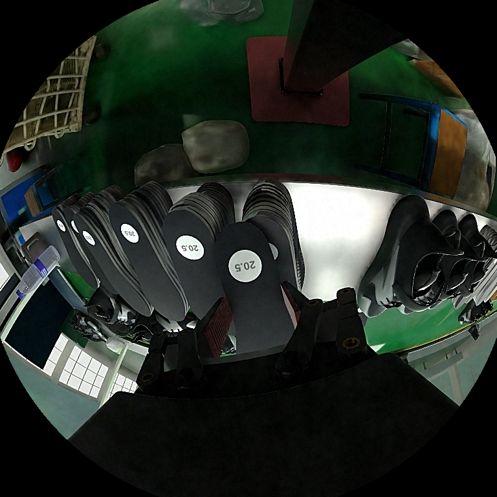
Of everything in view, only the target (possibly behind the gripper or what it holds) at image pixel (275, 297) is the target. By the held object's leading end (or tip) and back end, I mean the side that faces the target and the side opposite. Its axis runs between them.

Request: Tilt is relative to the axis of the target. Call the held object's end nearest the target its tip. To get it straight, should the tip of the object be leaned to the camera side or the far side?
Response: Lean it 27° to the camera side.
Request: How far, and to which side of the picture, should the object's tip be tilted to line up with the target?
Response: 7° to the right
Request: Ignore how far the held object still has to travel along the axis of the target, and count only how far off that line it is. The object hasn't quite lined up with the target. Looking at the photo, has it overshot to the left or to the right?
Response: It has overshot to the left.
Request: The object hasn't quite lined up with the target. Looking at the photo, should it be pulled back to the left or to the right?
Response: It should be pulled back to the right.
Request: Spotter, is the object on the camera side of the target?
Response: Yes
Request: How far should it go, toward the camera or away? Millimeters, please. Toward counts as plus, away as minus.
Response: -7.3 mm
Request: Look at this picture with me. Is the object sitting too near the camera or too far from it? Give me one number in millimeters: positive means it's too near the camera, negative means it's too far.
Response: +7.3 mm
